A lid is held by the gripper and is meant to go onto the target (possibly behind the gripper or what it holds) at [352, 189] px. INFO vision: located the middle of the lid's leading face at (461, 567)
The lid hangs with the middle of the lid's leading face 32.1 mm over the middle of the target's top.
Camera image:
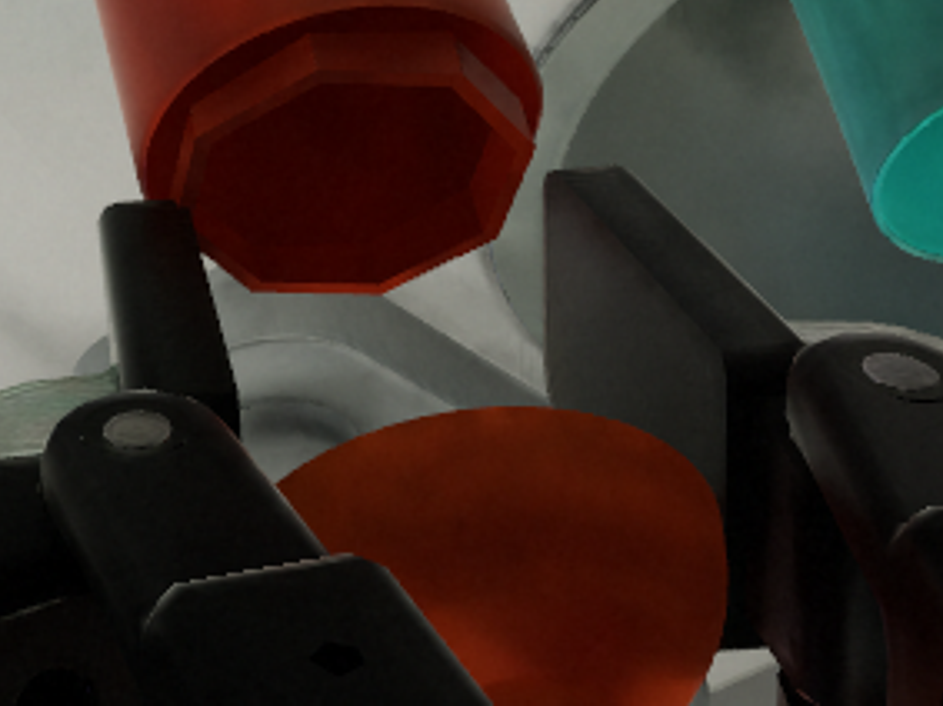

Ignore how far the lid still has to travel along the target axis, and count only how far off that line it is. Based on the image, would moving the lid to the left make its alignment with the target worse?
No

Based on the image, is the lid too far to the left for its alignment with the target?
No

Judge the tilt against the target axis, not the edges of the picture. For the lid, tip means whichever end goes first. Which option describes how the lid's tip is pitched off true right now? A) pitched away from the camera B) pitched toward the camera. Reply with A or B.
A

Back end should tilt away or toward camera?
away

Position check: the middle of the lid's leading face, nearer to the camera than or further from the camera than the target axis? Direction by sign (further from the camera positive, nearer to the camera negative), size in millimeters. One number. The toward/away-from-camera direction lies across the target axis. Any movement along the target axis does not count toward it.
+2.9

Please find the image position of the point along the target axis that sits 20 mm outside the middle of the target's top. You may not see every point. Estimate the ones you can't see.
(404, 399)

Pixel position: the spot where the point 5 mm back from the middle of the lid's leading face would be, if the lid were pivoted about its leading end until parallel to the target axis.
(479, 636)

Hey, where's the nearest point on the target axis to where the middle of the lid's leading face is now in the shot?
(441, 549)

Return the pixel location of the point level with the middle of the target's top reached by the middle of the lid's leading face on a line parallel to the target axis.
(370, 208)

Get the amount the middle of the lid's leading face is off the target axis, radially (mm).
3.1 mm
